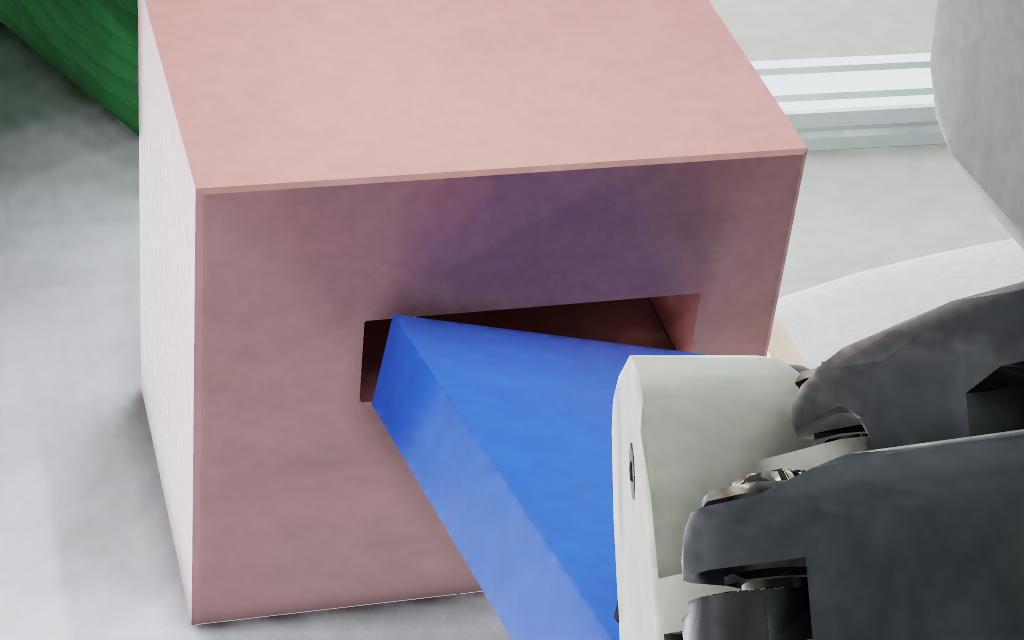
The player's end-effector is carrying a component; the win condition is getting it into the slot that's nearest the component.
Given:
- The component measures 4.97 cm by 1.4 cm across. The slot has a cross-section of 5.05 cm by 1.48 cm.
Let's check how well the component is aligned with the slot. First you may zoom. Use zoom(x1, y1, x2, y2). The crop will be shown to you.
zoom(300, 90, 850, 640)
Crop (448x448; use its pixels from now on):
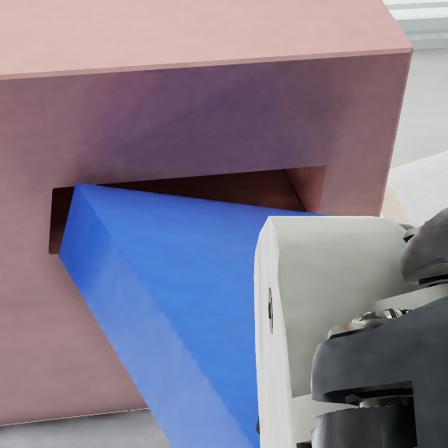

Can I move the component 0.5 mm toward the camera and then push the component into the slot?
No. Tilt the component's back end 7° left and 13° away from the camera, pivoting on its leading end. Turn it 13° counterclockwise, as seen from its back end. Then make that move, and guide it straight in.

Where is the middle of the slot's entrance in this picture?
[188, 209]

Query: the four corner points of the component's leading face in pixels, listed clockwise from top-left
[75, 182], [336, 215], [316, 286], [57, 257]

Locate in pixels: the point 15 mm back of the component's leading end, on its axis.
[227, 270]

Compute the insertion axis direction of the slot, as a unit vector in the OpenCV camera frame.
[-0.26, -0.59, 0.77]

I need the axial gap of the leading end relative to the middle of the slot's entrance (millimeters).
7.1

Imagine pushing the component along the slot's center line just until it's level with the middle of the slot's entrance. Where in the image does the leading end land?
[189, 211]

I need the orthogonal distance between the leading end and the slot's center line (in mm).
0.5
